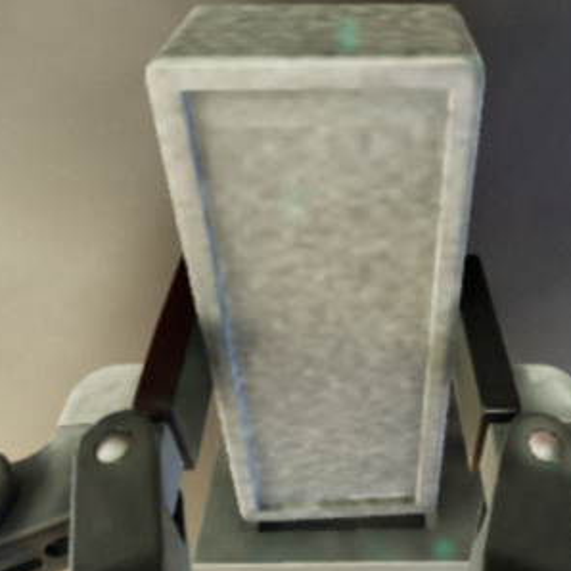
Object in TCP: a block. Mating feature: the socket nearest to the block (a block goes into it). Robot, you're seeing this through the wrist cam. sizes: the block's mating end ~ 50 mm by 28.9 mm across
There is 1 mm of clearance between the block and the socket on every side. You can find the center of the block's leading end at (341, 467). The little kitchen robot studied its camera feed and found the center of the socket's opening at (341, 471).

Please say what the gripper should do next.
Tilt the block's tail end 5 deg nearer to the camera, pivoting on its leading end. Then push it straight in.
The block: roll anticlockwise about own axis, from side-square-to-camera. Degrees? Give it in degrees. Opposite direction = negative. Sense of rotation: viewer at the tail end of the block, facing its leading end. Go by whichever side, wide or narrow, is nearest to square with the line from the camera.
-3
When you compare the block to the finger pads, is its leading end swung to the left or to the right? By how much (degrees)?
right, 1 deg
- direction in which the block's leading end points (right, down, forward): [-0.02, 0.85, 0.53]
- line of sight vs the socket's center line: 26 deg
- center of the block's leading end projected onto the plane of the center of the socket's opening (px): (341, 471)
